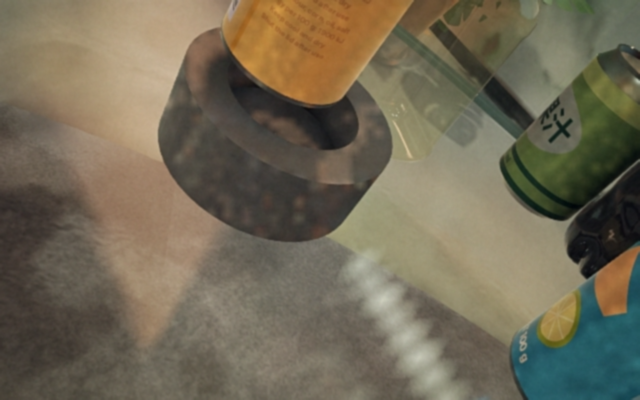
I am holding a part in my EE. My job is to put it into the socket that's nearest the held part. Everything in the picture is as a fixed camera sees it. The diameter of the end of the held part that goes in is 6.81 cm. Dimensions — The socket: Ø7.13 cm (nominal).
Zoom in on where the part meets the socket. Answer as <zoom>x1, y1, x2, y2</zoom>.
<zoom>80, 0, 420, 340</zoom>
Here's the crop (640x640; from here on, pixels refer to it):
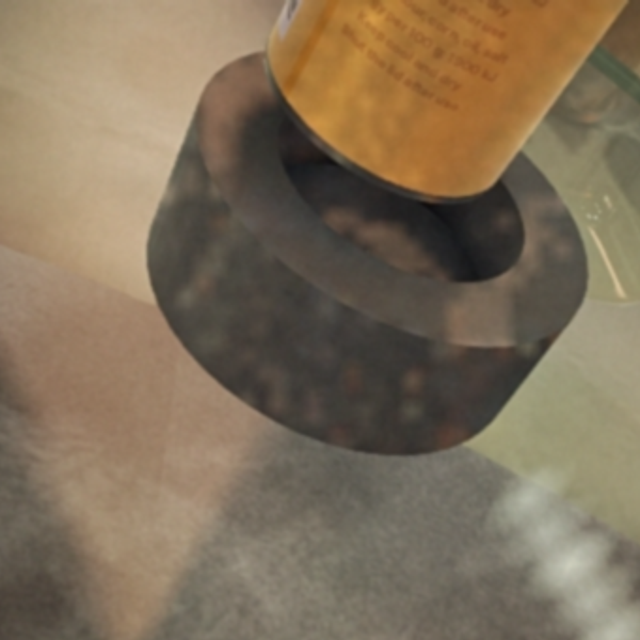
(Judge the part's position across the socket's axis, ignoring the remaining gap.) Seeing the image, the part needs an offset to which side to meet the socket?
The right
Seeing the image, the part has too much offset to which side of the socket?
The left
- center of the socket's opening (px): (406, 183)
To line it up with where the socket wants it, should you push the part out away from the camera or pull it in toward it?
Pull in
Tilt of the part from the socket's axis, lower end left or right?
left
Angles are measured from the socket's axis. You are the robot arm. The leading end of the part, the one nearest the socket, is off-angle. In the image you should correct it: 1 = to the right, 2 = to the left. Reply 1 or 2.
1
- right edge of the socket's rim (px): (523, 250)
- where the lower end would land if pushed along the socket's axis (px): (366, 147)
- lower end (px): (386, 108)
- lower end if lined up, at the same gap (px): (427, 145)
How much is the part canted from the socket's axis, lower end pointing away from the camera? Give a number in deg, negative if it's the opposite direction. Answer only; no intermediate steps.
0.7
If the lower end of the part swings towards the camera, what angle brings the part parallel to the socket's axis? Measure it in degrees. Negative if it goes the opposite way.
0.7
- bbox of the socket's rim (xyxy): [278, 95, 524, 282]
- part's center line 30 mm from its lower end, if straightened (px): (437, 10)
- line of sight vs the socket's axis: 58.3°
